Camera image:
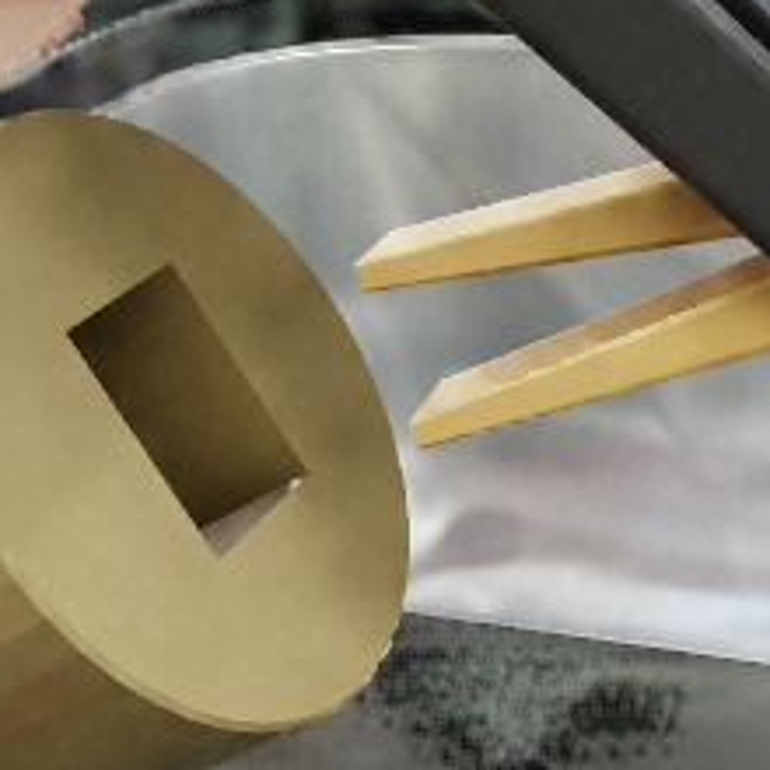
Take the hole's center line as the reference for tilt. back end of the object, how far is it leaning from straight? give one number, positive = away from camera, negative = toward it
+11°
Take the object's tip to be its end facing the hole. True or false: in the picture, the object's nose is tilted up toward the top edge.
True
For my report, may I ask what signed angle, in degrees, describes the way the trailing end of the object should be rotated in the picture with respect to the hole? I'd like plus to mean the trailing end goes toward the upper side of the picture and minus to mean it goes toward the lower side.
+13°
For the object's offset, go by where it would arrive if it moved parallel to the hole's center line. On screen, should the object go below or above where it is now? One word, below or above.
above
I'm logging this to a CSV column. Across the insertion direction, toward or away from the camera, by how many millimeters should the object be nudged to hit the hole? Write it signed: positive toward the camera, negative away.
2
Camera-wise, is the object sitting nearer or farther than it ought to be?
farther
